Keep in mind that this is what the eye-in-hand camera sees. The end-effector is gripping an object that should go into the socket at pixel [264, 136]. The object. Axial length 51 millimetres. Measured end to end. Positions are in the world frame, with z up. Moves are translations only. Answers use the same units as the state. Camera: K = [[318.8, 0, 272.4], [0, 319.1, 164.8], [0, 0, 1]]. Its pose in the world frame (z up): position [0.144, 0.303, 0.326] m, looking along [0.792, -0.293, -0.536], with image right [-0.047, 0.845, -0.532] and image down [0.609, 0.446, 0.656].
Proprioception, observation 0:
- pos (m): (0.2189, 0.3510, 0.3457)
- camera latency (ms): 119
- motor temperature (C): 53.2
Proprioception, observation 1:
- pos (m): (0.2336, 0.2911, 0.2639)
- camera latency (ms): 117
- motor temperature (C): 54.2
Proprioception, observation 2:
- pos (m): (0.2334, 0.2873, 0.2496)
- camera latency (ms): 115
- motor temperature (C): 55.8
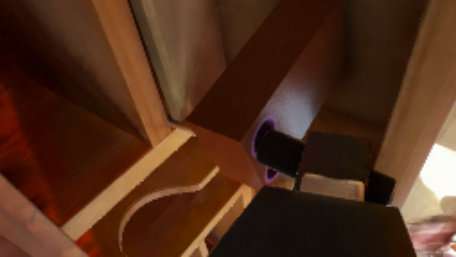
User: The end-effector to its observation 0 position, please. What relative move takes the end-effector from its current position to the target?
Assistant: (-0.0145, 0.0637, 0.0961)
